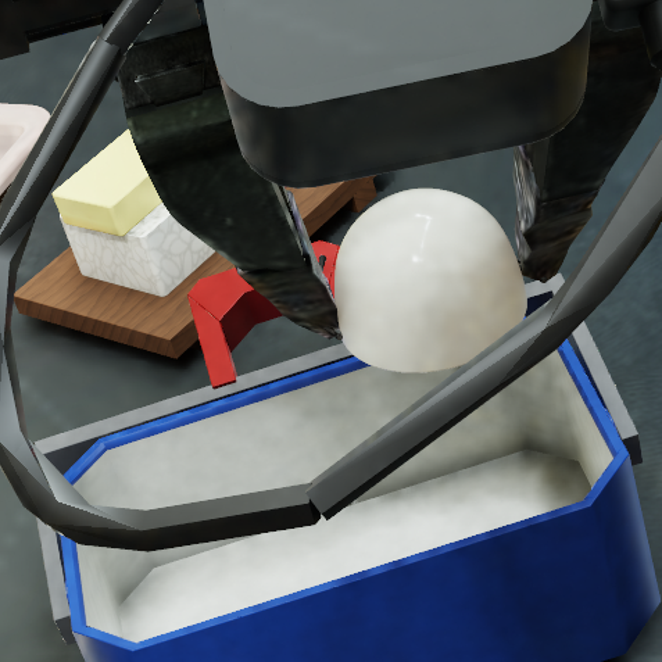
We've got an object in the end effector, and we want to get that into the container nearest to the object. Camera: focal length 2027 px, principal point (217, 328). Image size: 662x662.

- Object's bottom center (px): (433, 318)
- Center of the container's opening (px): (325, 469)
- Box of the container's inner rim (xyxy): [61, 304, 630, 656]
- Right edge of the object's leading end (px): (525, 295)
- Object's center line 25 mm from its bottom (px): (413, 218)
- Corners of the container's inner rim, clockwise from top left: (61, 456), (536, 304), (630, 484), (87, 656)
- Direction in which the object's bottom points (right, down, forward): [0.22, 0.79, 0.57]
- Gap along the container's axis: 35.7 mm
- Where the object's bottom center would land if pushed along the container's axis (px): (469, 450)
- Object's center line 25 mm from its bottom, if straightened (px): (406, 218)
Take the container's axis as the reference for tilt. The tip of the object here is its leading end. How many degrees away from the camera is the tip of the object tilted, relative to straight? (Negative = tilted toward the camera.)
2°
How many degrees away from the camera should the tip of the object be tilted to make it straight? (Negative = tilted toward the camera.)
-2°
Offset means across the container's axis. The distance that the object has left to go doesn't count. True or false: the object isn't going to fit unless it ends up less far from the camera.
False
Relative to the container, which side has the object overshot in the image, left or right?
Right
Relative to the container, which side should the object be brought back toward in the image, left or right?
Left
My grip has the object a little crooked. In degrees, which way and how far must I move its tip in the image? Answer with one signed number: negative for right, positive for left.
-3°
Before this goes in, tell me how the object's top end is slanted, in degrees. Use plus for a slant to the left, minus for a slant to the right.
-3°
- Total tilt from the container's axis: 4°
